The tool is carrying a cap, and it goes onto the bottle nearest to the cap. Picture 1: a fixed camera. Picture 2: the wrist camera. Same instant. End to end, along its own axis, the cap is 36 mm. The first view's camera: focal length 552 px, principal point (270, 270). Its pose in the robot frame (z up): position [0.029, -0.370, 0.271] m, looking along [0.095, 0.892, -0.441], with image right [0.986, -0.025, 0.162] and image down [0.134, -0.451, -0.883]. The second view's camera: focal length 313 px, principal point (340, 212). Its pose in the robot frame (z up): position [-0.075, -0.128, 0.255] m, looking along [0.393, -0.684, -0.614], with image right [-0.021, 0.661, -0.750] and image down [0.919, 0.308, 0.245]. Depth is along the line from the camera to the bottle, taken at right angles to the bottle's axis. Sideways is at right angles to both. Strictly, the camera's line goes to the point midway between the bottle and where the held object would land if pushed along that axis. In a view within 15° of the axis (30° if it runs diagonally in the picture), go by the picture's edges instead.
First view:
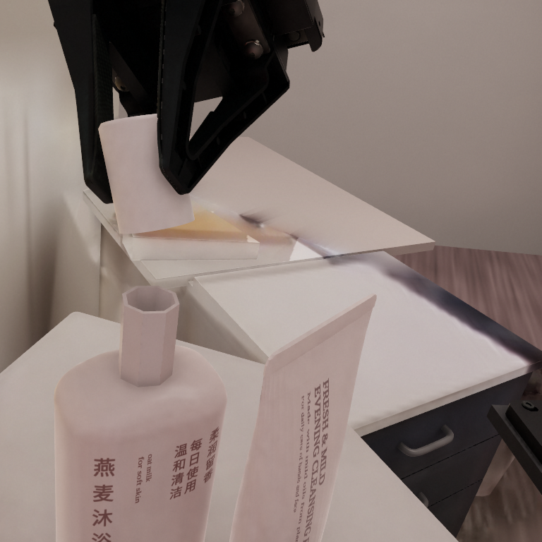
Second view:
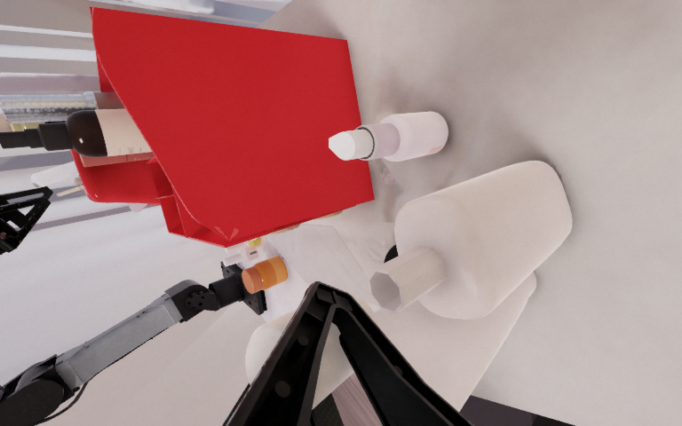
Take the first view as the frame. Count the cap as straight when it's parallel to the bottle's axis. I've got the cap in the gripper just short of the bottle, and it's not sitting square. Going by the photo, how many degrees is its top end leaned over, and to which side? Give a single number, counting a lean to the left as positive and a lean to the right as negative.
15.5°
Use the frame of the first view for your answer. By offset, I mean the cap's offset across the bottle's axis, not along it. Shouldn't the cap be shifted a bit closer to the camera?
Yes
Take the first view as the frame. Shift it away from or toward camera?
Toward
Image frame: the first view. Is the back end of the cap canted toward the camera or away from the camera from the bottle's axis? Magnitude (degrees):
away, 16.8°
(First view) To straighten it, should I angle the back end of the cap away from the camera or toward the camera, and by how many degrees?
Toward the camera, 16.8 degrees
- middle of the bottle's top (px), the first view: (150, 298)
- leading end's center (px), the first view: (157, 225)
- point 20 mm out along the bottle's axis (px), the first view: (154, 248)
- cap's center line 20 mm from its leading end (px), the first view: (145, 167)
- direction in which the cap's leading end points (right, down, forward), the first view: [0.15, 0.96, 0.22]
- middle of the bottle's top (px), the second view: (384, 291)
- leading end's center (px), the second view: (346, 326)
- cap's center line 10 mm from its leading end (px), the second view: (330, 336)
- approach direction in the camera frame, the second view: [0.75, -0.25, 0.61]
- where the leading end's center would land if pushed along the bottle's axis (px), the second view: (393, 296)
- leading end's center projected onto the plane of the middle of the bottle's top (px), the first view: (152, 292)
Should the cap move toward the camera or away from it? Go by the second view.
away
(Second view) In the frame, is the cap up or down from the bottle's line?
It's down from the line in the frame.
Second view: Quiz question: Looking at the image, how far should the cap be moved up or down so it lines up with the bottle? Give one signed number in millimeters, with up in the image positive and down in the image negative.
+3.6 mm
